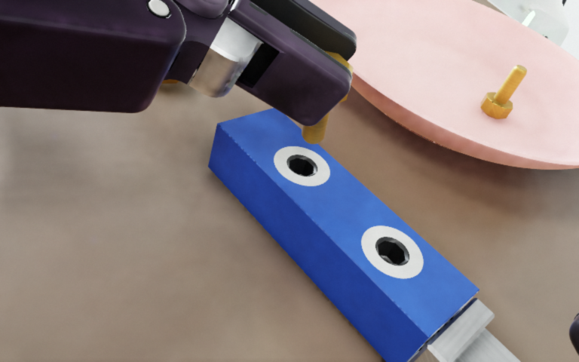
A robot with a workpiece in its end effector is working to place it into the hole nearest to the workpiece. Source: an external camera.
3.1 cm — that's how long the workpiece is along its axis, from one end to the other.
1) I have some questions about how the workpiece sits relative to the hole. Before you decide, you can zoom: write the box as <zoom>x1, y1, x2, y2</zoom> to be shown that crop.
<zoom>270, 90, 370, 190</zoom>
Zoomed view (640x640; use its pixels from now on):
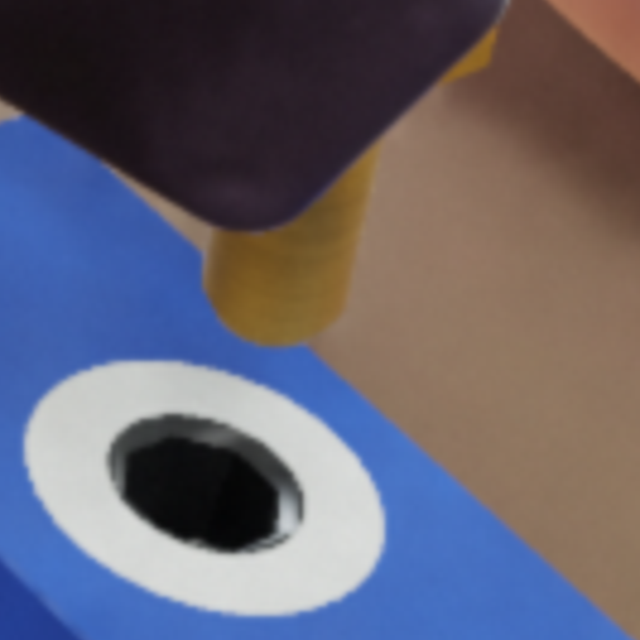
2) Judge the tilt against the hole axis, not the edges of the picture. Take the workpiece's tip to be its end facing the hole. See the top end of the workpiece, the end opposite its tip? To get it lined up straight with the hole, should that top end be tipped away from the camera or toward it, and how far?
Away from the camera, 11 degrees.
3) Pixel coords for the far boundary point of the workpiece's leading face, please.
(287, 261)
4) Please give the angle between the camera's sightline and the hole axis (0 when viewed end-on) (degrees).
52
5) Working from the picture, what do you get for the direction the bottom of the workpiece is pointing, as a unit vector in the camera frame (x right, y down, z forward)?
[-0.10, 0.63, 0.77]
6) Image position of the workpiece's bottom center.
(270, 308)
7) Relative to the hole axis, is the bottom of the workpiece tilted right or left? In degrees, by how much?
7° right
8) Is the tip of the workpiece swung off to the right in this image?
Yes.
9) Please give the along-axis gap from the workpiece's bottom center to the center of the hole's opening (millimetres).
12.4
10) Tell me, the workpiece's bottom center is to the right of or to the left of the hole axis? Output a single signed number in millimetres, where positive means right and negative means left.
-0.2
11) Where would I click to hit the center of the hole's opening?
(207, 482)
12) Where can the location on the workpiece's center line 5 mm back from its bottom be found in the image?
(283, 241)
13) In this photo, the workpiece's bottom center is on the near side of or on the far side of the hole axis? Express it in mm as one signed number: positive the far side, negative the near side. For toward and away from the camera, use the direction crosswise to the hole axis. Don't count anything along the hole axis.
0.3
